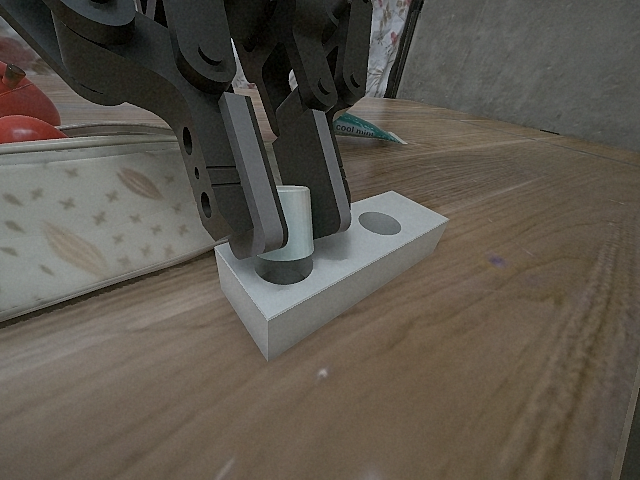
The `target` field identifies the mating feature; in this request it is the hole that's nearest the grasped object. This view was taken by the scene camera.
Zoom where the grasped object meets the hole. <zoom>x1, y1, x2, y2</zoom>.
<zoom>210, 140, 370, 300</zoom>
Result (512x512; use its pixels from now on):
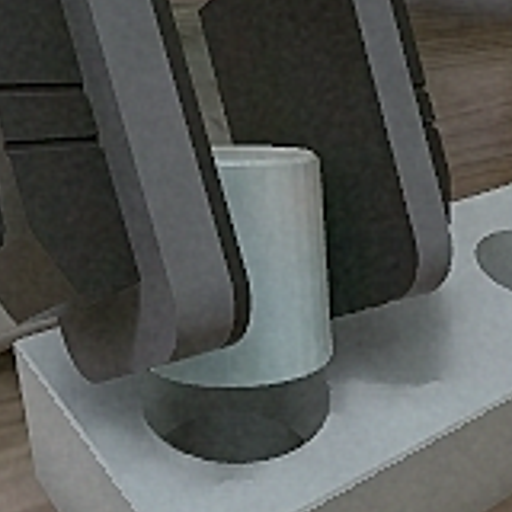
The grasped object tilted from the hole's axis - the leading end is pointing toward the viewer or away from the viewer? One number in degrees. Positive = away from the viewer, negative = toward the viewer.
-20
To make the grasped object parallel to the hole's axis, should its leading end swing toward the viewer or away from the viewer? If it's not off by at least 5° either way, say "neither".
Away
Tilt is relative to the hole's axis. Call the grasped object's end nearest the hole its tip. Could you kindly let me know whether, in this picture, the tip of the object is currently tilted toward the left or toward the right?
The tip is tilted toward the right.
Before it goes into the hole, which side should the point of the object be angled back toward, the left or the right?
It should be angled back toward the left.
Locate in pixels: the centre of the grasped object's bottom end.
(240, 353)
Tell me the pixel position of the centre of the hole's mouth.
(237, 393)
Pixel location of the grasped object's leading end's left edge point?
(146, 356)
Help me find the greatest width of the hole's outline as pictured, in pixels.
190 px
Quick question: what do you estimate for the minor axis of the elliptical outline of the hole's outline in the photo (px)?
127 px
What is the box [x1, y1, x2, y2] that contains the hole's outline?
[140, 336, 330, 463]
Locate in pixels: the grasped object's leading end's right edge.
(331, 350)
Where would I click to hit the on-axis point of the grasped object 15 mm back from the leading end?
(235, 205)
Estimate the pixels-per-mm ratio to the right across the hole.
9.6
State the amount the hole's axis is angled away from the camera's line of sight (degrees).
48°
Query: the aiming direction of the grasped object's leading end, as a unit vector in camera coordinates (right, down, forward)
[-0.01, 0.96, 0.29]
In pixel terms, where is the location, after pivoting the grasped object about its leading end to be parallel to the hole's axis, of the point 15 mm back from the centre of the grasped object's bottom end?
(246, 224)
